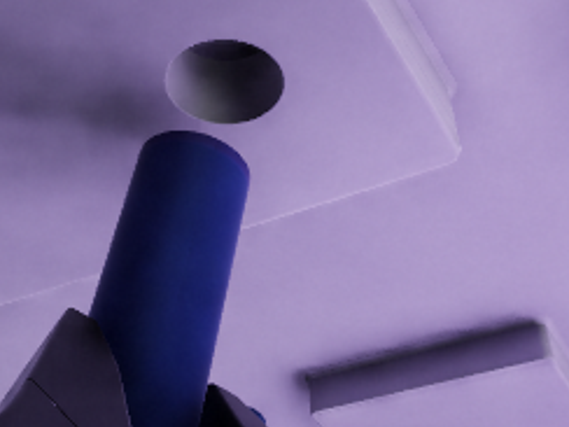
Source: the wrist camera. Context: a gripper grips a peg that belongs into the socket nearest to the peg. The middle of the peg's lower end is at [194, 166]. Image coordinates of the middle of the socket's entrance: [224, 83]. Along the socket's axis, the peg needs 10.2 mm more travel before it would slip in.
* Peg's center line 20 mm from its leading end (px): [162, 288]
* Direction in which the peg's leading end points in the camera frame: [0.25, -0.64, 0.73]
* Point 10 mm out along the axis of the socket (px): [223, 135]
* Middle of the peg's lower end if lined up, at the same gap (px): [223, 136]
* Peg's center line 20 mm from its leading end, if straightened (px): [189, 288]
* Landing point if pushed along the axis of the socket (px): [197, 113]
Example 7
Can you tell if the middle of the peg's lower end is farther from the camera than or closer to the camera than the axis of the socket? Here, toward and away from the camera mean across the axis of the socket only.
Farther
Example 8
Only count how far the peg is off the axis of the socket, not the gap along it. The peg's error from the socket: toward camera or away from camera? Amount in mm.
Away from camera, 6.3 mm.
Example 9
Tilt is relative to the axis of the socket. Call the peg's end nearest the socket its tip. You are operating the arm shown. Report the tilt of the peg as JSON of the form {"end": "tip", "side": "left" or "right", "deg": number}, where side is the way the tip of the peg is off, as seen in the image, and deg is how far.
{"end": "tip", "side": "right", "deg": 10}
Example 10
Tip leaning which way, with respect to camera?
Toward the camera.
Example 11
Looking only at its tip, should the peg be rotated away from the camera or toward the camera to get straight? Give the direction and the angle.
Away from the camera, 2°
